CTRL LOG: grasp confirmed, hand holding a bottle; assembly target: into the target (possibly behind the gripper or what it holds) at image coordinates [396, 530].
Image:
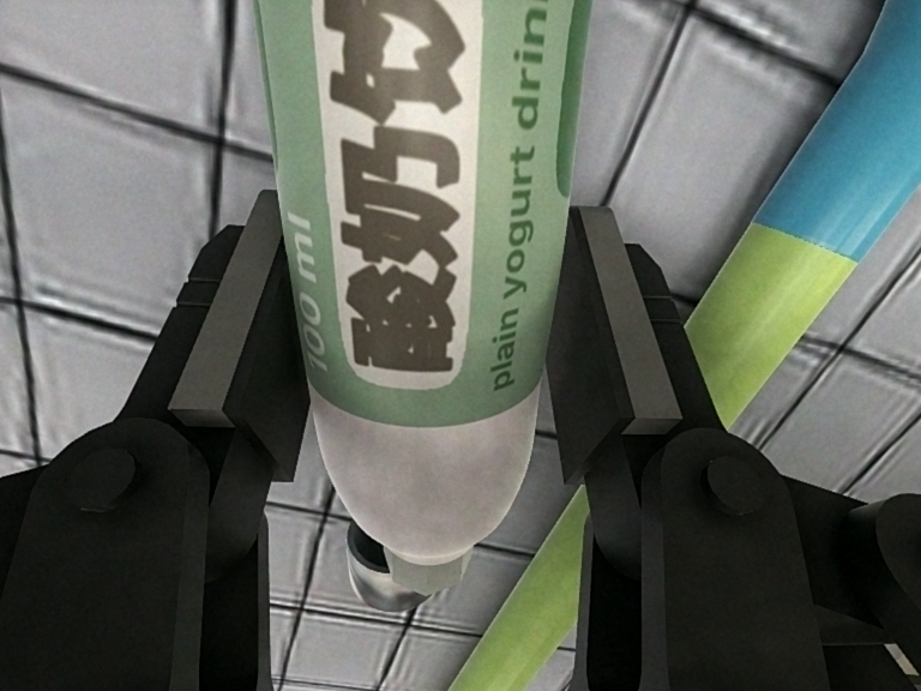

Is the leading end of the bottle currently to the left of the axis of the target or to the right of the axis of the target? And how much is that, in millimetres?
Right, 7.4 mm

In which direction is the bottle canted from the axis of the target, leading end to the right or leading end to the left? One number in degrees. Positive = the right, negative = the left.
0

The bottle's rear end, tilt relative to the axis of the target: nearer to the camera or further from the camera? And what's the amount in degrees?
Nearer, 4°

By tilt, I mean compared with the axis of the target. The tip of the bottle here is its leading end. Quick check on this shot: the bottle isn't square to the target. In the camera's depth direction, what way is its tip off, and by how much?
Away from the camera, 4°

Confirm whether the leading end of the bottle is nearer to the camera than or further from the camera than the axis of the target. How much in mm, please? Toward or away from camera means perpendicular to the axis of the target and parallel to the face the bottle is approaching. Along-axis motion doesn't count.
Nearer, 11.7 mm

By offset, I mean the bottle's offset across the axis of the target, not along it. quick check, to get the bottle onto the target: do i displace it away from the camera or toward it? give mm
away from the camera, 11.7 mm

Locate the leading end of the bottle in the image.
(428,552)

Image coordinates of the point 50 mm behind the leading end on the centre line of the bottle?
(430,369)

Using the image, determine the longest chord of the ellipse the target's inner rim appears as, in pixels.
86 px

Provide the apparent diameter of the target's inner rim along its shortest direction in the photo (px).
69 px

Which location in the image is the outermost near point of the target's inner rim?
(396,568)

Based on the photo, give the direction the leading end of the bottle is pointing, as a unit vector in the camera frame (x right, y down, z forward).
[-0.05, 0.86, 0.51]

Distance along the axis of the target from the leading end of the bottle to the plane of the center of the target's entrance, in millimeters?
5.9 mm

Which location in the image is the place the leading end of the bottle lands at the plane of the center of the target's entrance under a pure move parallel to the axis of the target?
(428,569)

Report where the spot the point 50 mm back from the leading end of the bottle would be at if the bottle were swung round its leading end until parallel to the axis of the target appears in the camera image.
(427,359)

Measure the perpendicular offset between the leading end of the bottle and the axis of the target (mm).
13.9 mm
